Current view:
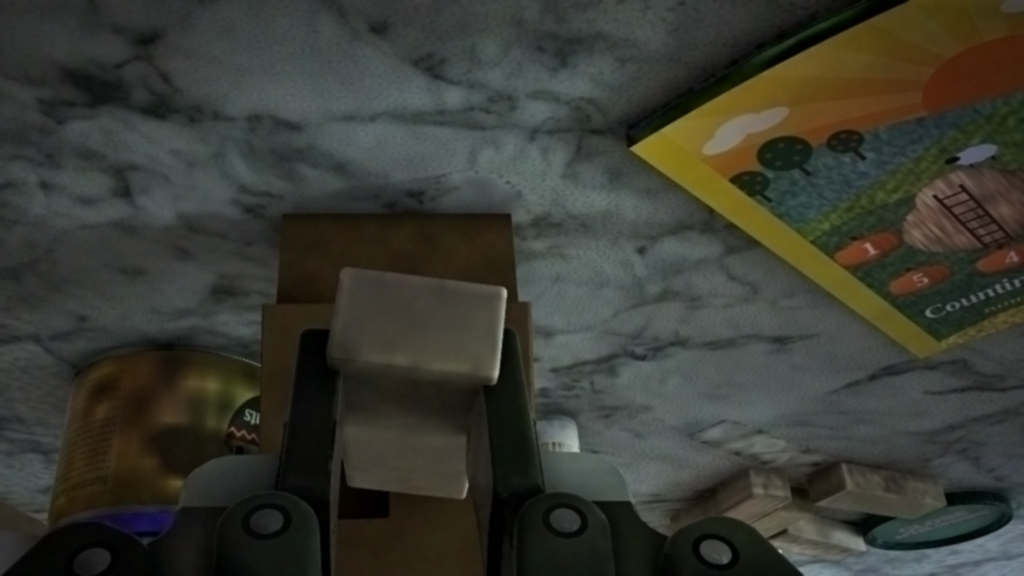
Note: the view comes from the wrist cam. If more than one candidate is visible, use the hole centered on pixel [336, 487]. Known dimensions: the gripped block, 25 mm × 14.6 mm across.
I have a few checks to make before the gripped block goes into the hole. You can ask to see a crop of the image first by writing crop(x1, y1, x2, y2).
crop(240, 180, 600, 540)
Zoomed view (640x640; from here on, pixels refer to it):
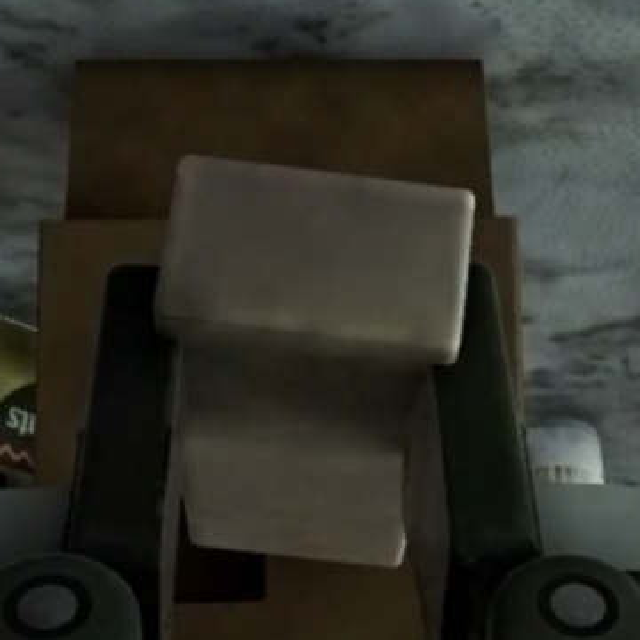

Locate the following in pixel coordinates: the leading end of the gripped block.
[303, 498]

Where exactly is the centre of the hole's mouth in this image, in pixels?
[170, 546]

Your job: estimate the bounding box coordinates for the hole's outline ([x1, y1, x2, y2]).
[74, 487, 265, 607]

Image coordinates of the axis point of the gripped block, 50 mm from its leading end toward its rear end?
[311, 354]

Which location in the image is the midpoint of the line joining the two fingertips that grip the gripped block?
[300, 343]

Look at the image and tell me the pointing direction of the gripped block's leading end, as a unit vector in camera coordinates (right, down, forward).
[-0.11, 0.43, 0.90]

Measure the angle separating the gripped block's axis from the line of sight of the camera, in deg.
16°

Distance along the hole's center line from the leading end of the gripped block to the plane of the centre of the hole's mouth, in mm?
Hard to tell from nearly end-on: roughly 30 to 57 mm. A side view would settle it.

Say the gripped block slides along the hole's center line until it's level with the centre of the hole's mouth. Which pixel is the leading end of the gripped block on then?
[301, 519]

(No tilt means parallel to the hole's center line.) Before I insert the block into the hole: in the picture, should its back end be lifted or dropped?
Dropped

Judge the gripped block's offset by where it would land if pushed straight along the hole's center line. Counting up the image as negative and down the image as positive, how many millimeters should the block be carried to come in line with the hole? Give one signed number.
+3.8 mm

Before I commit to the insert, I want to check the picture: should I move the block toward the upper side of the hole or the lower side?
Move it toward the lower side in the picture.

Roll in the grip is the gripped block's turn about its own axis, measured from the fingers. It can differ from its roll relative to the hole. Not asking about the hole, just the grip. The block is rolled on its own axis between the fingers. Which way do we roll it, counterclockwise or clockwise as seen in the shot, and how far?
Counterclockwise, 7°

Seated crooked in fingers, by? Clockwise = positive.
+7°

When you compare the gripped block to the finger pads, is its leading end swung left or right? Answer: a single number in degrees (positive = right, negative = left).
2

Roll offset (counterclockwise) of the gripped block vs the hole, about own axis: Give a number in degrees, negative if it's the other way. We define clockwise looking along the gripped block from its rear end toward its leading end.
-8

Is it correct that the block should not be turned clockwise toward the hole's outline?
Yes

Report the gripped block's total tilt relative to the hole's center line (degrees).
11°

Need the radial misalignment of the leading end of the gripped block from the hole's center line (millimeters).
18.3 mm
